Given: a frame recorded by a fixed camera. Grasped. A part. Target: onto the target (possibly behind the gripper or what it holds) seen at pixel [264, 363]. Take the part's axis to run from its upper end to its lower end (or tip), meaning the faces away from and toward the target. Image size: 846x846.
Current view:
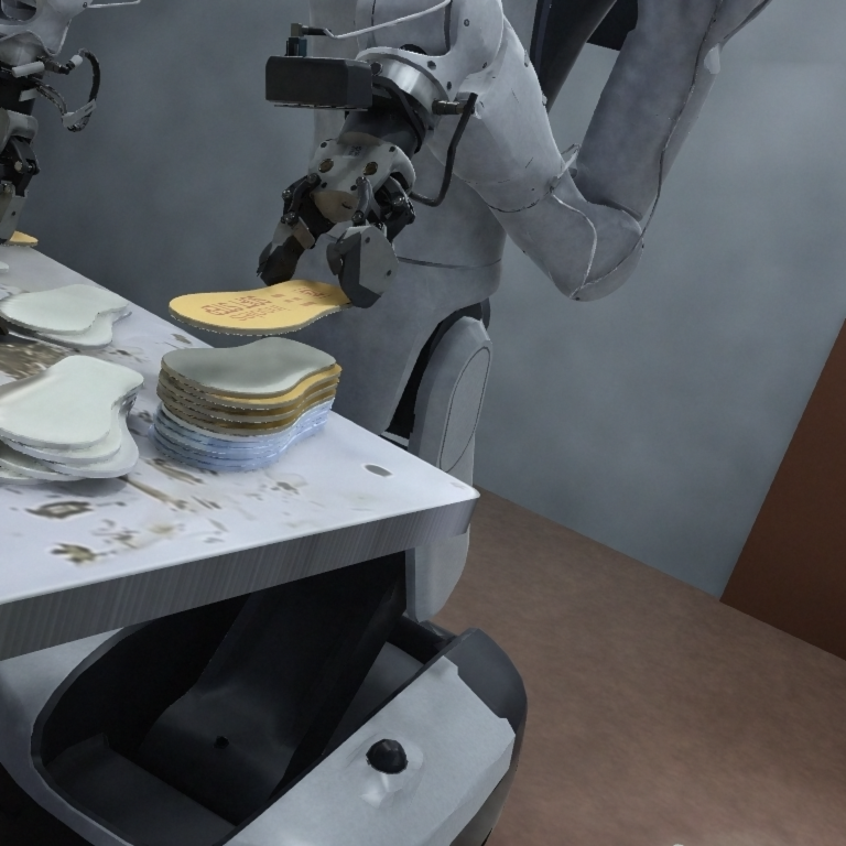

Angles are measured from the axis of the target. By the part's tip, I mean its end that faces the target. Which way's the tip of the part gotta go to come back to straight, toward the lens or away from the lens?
Toward
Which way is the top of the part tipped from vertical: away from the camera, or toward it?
toward
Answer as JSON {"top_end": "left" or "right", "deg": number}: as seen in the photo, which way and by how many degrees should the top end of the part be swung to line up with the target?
{"top_end": "right", "deg": 7}
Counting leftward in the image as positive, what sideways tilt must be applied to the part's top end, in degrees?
-7°
